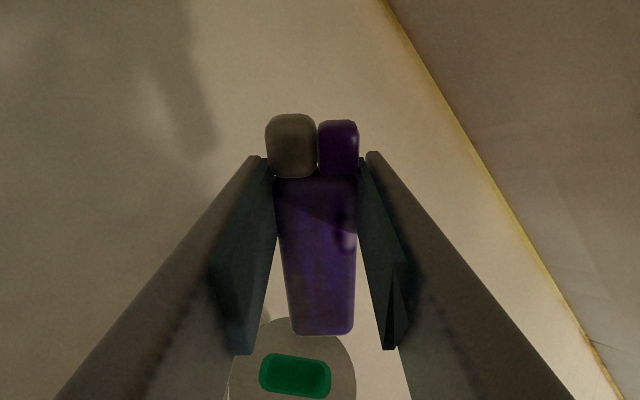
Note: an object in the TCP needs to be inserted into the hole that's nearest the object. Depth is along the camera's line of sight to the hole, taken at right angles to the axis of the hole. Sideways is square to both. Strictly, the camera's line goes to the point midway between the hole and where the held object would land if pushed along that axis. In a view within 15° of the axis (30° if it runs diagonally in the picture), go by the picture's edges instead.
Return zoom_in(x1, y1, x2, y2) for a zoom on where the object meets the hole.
zoom_in(190, 40, 550, 400)
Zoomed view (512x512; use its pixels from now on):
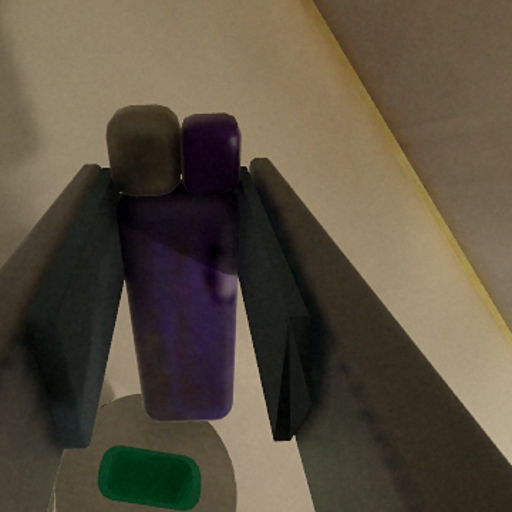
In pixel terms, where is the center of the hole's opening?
(150, 476)
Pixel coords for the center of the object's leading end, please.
(188, 408)
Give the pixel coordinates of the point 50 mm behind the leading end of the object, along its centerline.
(180, 255)
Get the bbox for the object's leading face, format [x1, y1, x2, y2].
[150, 393, 226, 425]
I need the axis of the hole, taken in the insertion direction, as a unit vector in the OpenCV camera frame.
[-0.22, 0.80, 0.56]
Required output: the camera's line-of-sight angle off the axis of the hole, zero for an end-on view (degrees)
24°
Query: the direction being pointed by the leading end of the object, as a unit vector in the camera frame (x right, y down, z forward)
[0.04, 0.86, 0.51]
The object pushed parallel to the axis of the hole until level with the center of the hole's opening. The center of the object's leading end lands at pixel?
(171, 449)
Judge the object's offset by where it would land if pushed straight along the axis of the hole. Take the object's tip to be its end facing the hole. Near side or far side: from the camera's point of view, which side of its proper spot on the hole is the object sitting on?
Far side
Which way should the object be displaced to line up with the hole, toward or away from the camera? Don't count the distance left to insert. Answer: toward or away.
toward
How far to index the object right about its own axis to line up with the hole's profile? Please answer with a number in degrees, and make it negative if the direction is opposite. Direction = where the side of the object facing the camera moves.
-3
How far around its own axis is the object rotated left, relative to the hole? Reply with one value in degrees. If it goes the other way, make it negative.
-3
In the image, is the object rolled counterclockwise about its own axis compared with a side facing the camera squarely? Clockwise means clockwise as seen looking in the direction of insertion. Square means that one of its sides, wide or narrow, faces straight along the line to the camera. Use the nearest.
No
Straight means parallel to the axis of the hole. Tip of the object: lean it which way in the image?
Left
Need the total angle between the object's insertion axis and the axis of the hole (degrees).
16°
